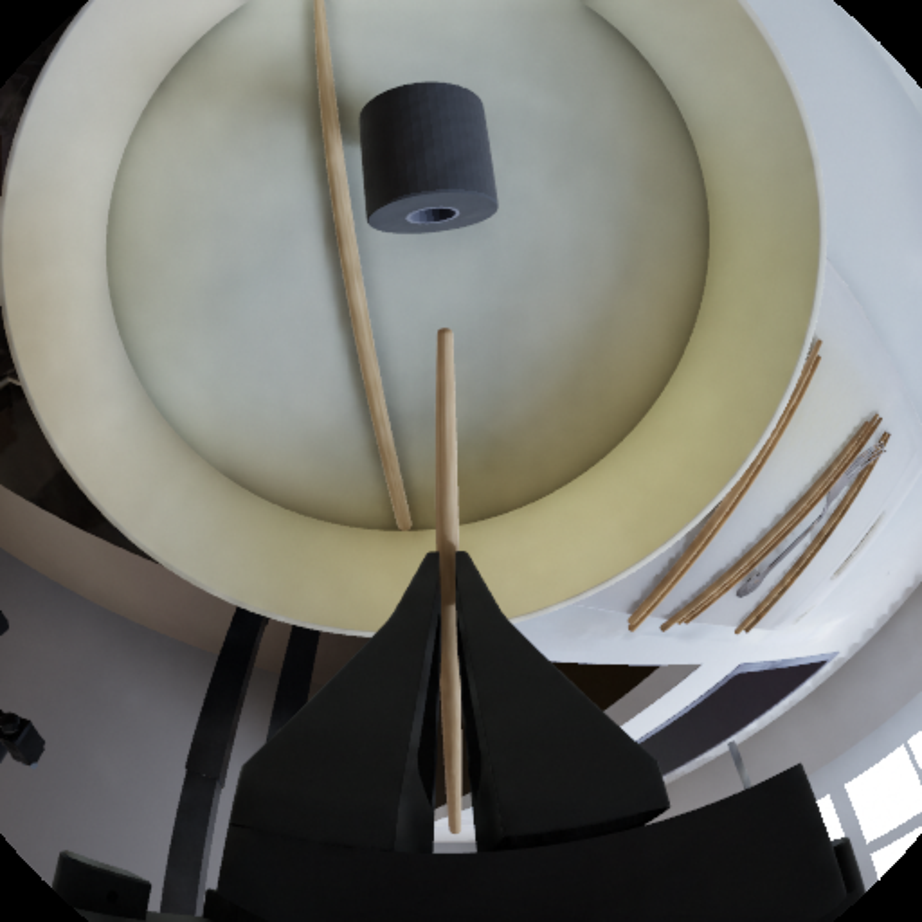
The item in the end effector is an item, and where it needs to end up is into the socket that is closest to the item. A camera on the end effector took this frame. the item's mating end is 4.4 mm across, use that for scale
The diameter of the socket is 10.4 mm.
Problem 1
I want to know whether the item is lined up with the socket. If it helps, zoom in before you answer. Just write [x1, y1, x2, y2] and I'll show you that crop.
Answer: [280, 150, 570, 440]
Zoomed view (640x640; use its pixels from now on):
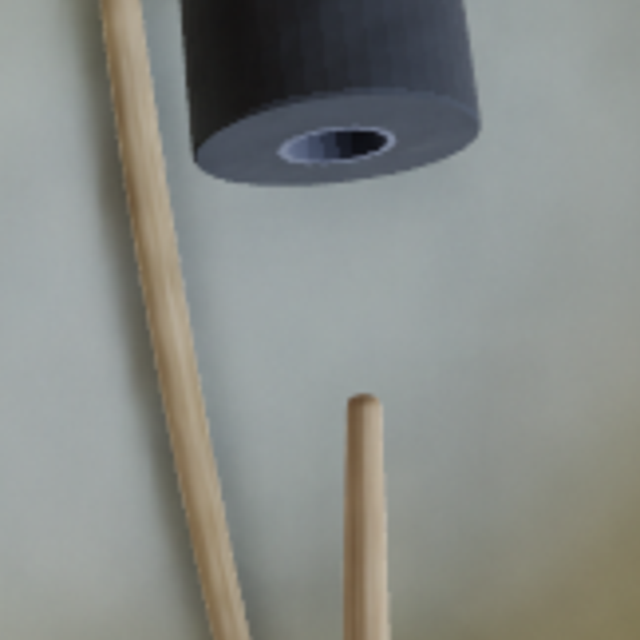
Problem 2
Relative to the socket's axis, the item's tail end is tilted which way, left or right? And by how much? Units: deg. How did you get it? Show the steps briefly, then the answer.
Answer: Leading end at [363, 393]
20 mm back along its center line: [365, 582]
If it were straight, that would be at [384, 581]
The difference has a component of 19.8 px left
At about 9.35 px/mm, that's 19.8 / 9.35 = 2.1 mm
Its tail end leans asin(2.1 / 20) = 6° that way, so its leading end points right
=> Left, 6°
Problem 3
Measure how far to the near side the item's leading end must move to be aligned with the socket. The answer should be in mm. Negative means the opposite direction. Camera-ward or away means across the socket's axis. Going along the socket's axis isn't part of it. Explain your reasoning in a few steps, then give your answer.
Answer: Leading end at [363, 393], socket at [337, 146]
Gap along the axis ≈ 26.5 mm
Pushed straight in, it lands at [336, 152]
Its miss has a component of 5.7 px to the far side
Scale that way ≈ 2.83 px/mm
Offset = 5.7 / 2.83 = 2.0 mm
=> 2.0
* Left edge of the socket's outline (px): [286, 152]
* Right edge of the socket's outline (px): [388, 140]
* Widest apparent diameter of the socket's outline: 101 px
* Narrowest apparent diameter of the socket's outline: 30 px
